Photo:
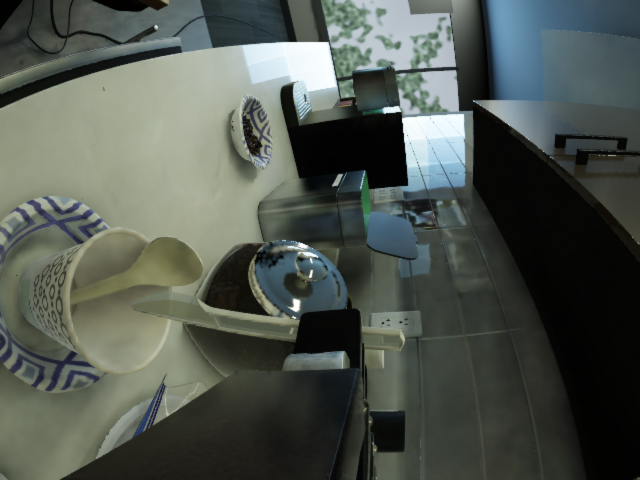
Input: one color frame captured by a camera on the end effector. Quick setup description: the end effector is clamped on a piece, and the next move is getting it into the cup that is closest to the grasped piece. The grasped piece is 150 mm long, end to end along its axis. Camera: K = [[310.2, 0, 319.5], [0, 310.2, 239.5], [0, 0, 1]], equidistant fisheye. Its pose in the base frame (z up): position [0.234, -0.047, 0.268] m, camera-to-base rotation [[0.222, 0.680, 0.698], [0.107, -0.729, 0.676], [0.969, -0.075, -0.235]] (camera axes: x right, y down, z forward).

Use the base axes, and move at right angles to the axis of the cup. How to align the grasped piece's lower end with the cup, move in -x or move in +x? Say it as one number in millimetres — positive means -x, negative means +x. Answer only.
+1.4

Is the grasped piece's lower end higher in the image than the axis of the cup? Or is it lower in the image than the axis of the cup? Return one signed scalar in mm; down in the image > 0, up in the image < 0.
+1.9

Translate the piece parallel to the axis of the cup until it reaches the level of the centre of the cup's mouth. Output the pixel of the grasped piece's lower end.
[127, 305]

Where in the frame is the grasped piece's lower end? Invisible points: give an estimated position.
[130, 305]

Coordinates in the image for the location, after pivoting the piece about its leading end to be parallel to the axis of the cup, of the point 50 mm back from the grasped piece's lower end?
[195, 309]

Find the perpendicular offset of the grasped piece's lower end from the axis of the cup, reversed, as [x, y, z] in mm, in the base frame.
[-1.4, 1.4, 0.0]

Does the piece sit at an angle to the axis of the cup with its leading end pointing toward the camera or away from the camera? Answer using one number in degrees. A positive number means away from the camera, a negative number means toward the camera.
+6

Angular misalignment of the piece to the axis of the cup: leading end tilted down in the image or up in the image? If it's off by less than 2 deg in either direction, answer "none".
up

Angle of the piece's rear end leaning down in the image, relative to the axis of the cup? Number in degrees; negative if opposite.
+5

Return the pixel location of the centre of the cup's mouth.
[127, 302]

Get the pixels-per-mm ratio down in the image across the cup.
1.7

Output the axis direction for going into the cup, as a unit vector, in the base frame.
[0.00, 0.00, -1.00]

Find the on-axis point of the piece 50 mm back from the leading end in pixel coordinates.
[188, 319]

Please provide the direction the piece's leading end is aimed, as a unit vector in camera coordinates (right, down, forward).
[-0.94, 0.00, 0.35]

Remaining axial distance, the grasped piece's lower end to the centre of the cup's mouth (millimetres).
3.2 mm

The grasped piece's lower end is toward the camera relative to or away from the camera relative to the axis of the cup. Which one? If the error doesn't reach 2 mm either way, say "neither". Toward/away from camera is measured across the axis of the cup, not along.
neither

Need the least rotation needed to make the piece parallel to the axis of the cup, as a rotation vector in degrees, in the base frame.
[-8, 2, 0]
